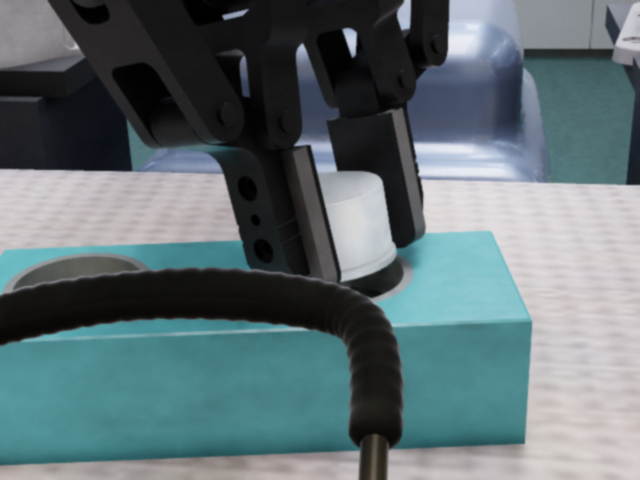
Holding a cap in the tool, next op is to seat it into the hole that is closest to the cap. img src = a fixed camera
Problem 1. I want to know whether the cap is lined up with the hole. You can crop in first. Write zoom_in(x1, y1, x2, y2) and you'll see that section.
zoom_in(160, 140, 430, 410)
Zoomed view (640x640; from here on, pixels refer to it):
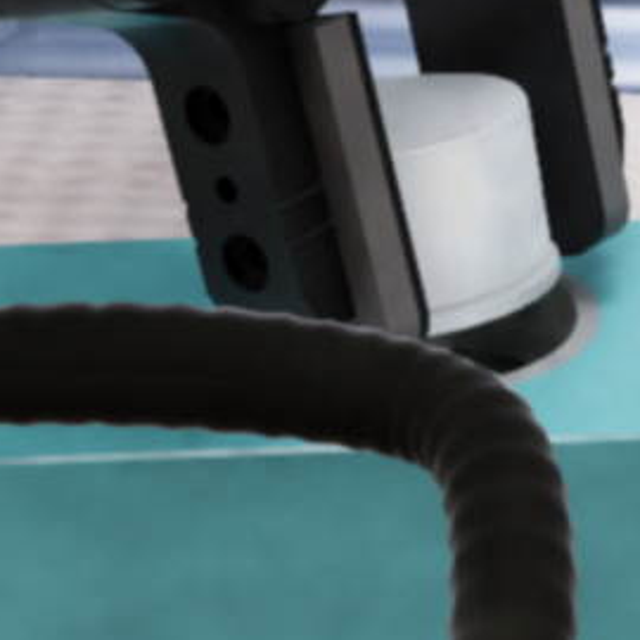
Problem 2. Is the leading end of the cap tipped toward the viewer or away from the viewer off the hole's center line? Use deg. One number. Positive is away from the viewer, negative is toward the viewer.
-7
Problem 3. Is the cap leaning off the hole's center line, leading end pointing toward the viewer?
Yes
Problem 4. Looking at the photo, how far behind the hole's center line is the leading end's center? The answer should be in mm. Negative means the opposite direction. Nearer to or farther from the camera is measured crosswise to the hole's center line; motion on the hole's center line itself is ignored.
-1
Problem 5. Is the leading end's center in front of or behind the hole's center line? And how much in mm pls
In front, 1 mm
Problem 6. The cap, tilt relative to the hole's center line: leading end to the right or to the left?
Right
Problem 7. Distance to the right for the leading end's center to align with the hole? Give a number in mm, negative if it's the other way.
1
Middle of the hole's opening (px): [426, 315]
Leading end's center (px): [414, 289]
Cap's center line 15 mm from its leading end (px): [393, 165]
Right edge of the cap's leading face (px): [561, 268]
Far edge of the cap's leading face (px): [415, 245]
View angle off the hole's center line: 64°
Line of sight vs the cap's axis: 72°
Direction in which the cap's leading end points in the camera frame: [0.16, 0.94, 0.29]
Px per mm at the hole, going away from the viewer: 3.8
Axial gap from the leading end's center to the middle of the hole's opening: 4 mm
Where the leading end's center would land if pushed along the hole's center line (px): [414, 318]
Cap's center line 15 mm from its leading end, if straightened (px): [410, 169]
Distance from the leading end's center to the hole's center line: 2 mm
